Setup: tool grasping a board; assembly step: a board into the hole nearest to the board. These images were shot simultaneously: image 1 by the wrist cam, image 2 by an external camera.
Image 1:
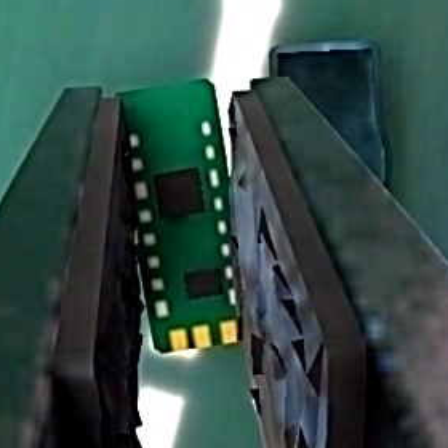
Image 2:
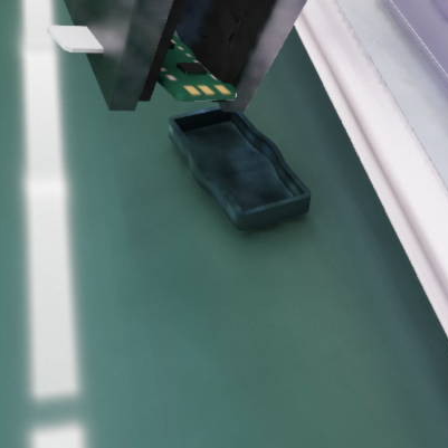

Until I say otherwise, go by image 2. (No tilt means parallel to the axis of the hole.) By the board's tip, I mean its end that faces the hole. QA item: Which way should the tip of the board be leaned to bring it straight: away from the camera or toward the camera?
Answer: The tip should be leaned 8° away from the camera.
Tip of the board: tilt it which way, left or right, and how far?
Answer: 12° to the right
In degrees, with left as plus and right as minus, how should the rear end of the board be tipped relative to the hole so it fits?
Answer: +12°
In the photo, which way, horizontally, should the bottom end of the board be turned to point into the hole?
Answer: Right
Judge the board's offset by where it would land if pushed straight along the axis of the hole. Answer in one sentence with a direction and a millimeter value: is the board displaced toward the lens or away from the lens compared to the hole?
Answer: It is displaced 8 mm toward the lens.
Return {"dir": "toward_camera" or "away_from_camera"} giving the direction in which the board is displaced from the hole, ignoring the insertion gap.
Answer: {"dir": "toward_camera"}
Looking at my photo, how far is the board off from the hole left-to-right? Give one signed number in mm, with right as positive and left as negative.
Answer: -13 mm
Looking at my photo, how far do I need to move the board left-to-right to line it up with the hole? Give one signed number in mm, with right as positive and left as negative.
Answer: +13 mm
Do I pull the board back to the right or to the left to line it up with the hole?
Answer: right
